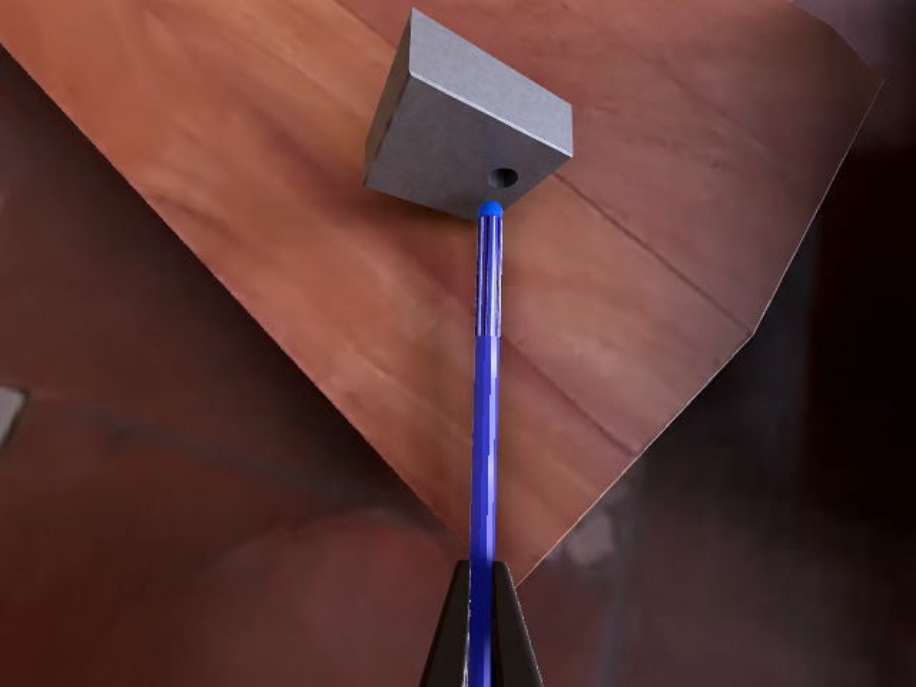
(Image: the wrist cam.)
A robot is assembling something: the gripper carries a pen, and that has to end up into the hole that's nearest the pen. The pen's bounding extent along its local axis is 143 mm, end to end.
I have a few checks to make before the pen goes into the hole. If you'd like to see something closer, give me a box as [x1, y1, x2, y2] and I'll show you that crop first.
[380, 140, 580, 340]
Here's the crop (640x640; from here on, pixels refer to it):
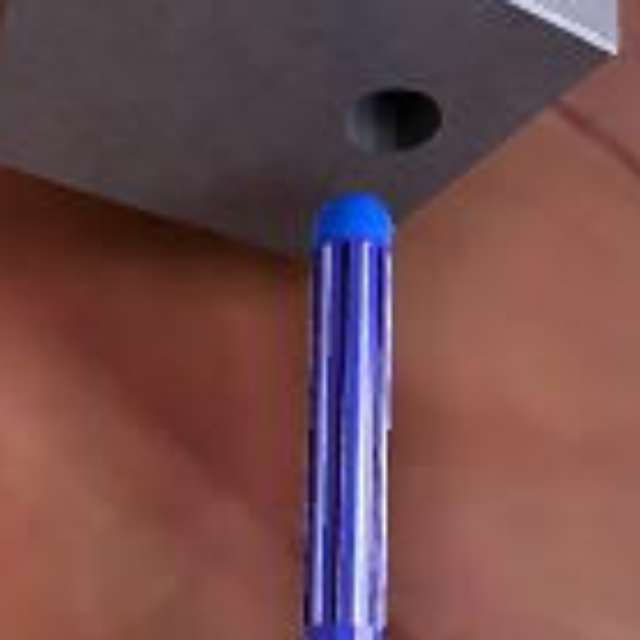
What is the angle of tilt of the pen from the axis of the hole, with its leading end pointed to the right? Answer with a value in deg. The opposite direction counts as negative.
1
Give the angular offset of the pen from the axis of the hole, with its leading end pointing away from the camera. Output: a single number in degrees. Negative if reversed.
-5
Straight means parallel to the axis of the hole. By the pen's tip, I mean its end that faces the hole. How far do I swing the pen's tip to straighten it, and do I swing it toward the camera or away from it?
5°, away from the camera
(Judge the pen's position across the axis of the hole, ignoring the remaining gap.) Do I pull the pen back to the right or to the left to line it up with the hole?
right
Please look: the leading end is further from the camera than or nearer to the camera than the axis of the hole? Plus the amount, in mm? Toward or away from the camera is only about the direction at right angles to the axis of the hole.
Further, 4.8 mm
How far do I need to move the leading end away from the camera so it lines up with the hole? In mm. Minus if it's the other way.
-4.8
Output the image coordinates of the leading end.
(353,207)
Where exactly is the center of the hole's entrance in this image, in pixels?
(392,122)
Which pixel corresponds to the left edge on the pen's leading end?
(313,208)
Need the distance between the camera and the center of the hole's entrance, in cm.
9.8 cm
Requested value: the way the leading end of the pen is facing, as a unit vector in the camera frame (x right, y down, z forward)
[0.03, -1.00, 0.07]
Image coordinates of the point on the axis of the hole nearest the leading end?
(392,172)
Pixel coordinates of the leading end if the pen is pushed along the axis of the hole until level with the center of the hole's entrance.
(353,159)
